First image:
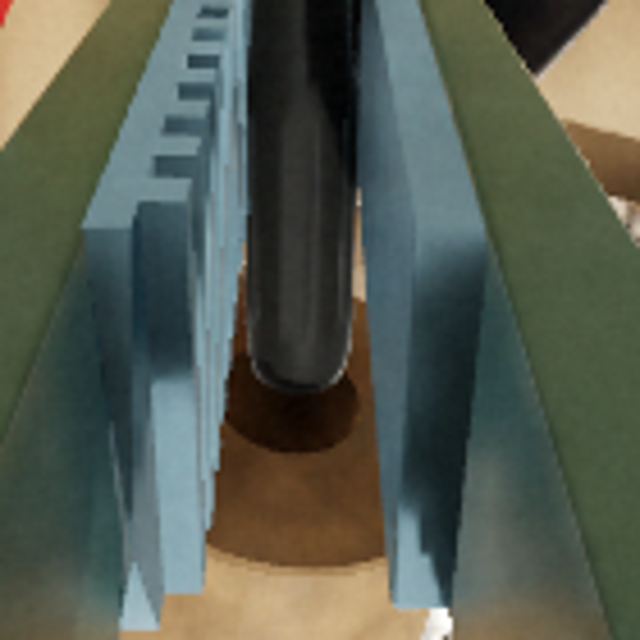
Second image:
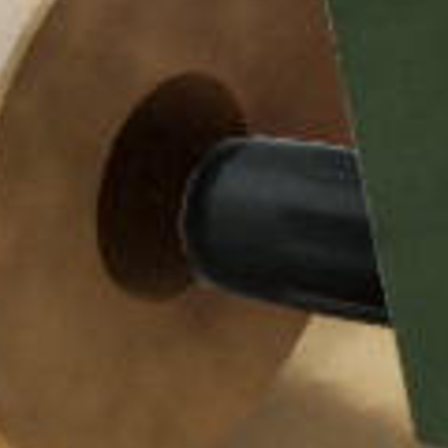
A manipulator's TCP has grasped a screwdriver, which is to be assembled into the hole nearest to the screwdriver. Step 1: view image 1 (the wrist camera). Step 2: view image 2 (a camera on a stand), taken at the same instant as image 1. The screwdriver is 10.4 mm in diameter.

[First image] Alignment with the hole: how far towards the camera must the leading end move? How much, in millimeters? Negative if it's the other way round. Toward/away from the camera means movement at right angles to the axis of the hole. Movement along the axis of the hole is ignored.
0.5

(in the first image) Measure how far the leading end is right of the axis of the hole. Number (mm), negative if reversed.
0.5

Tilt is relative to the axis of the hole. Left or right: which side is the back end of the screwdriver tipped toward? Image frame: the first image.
Left

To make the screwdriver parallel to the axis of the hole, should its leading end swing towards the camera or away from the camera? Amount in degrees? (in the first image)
1° towards

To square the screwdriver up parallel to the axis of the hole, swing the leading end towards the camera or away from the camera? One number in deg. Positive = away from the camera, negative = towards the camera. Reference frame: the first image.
-1
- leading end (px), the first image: [299, 368]
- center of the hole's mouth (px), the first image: [288, 395]
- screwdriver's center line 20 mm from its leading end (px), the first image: [299, 195]
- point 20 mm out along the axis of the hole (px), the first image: [323, 229]
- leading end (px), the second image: [208, 210]
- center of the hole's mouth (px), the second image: [173, 188]
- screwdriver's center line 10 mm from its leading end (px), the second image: [349, 234]
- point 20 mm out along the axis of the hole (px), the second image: [427, 265]
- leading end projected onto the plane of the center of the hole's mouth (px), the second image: [168, 198]
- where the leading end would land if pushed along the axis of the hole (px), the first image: [293, 393]

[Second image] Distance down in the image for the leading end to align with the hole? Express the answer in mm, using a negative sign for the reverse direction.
-0.7

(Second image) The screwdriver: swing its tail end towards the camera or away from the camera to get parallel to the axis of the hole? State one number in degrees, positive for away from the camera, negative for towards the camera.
-7

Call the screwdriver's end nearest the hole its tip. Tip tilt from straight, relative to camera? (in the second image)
7° toward the camera.
